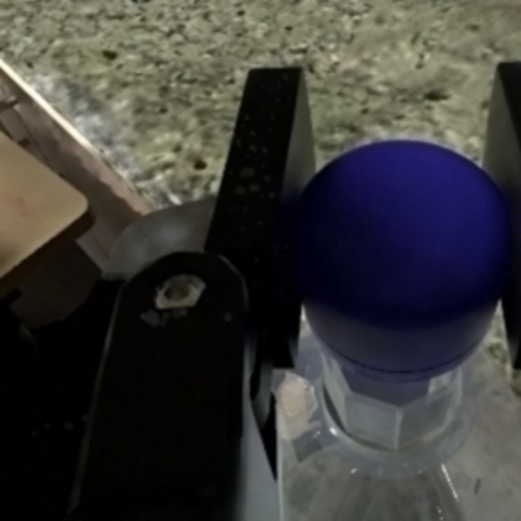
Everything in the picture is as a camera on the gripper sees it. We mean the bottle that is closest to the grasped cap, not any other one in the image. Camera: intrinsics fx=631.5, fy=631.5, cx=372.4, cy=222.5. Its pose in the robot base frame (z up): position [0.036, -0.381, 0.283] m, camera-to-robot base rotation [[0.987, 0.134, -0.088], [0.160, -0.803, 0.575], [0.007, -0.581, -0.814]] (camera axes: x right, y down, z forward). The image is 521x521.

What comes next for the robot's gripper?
Shift the grasped cap 3.8 mm toward the viewer. Then guide it straight on.
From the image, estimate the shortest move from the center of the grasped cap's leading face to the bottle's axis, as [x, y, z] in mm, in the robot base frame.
[0.2, -3.8, 0.0]
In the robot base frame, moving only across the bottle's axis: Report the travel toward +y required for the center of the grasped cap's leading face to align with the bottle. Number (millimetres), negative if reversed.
-3.8
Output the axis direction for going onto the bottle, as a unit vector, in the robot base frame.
[0.00, 0.00, -1.00]
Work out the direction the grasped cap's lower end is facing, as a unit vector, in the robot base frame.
[0.01, 0.00, -1.00]
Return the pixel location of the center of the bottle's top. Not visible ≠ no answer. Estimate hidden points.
[394, 343]
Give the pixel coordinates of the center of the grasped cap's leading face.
[398, 292]
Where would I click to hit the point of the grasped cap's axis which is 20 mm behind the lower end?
[403, 214]
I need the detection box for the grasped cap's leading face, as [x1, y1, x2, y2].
[303, 214, 494, 384]
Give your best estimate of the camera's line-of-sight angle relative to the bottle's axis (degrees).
25°
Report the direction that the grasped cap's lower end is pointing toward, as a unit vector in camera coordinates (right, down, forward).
[0.01, 0.58, 0.81]
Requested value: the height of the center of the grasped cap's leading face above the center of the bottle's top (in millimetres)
10.4 mm
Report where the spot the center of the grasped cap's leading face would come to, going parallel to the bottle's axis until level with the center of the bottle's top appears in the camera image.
[396, 322]
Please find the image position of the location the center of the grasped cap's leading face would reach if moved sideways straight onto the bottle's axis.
[396, 314]
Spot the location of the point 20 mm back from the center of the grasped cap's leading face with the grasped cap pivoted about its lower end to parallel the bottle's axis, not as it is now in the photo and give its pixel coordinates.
[405, 214]
